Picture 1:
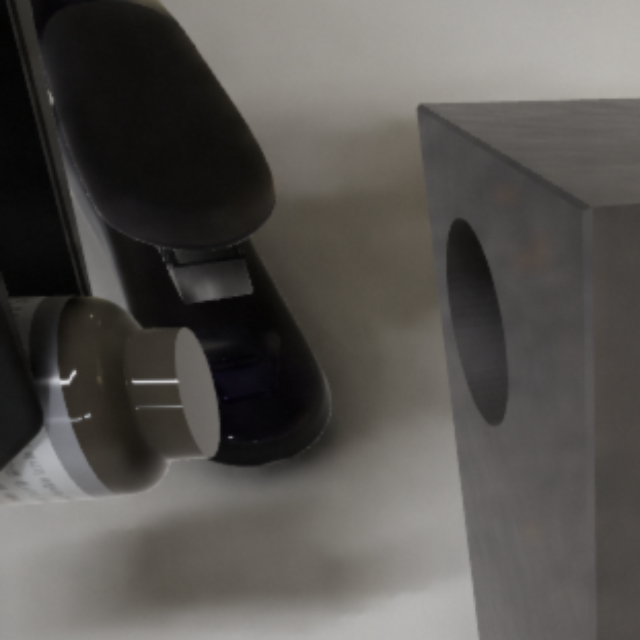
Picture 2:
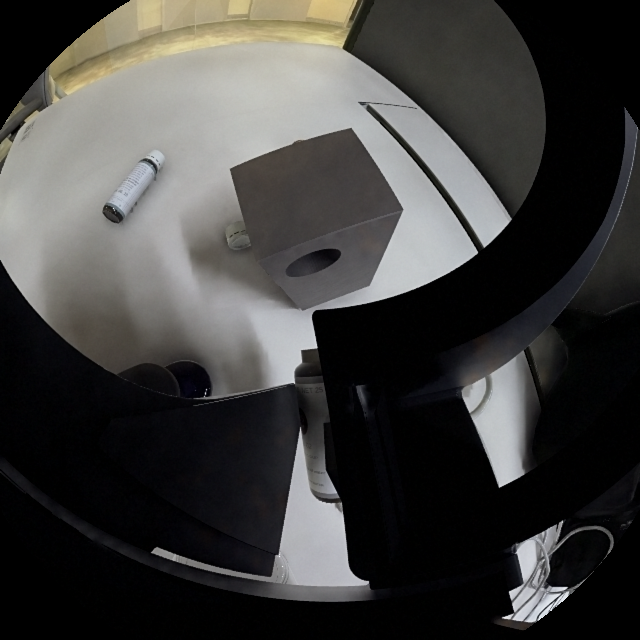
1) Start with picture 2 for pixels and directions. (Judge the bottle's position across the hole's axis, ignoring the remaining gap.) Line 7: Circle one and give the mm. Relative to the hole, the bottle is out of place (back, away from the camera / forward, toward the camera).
Back, away from the camera, 8.2 mm

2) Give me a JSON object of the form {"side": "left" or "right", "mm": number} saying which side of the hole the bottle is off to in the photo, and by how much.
{"side": "left", "mm": 10.3}

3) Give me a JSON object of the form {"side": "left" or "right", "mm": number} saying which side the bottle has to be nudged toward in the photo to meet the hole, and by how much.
{"side": "right", "mm": 10.3}

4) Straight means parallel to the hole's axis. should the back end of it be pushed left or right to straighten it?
right

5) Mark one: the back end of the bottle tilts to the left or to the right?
left

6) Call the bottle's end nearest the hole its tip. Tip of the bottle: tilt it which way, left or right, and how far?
14° to the left
